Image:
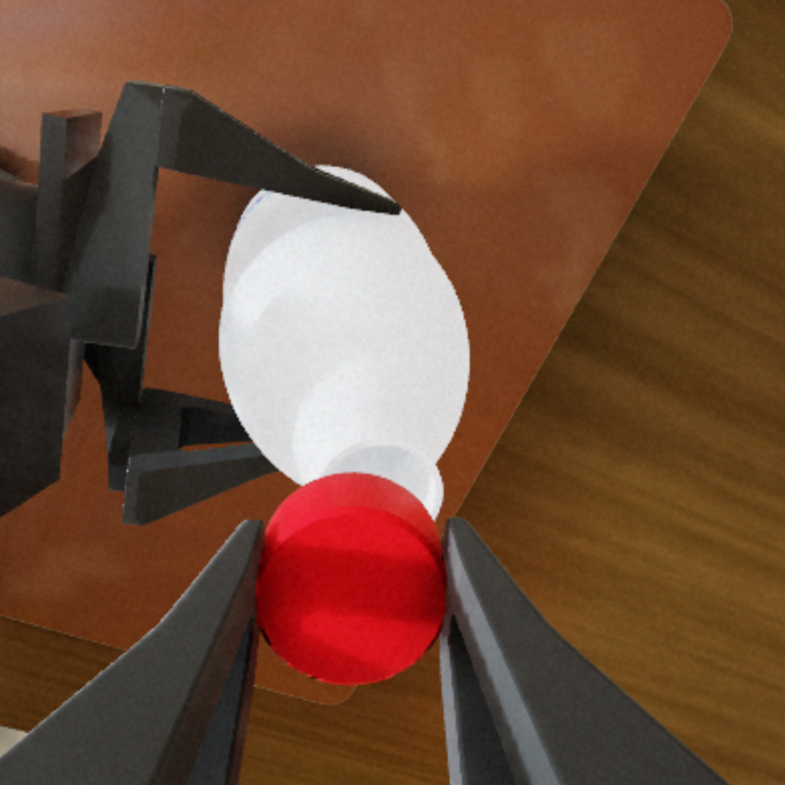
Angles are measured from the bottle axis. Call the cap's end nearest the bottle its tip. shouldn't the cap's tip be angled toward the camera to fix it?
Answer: yes
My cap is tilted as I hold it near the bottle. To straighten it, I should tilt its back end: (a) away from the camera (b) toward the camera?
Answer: a
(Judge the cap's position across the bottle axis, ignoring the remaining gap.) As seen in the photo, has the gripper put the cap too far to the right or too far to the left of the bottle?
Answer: It has put it too far to the left.
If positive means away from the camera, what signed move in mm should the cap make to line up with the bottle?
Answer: -2.3 mm
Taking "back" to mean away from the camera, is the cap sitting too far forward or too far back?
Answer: too far back
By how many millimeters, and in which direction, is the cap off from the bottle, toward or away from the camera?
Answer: 2.3 mm away from the camera
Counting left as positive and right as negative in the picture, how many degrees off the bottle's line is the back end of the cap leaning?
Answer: 4°
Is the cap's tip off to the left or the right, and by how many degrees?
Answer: The right, 4°
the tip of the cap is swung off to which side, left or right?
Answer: right
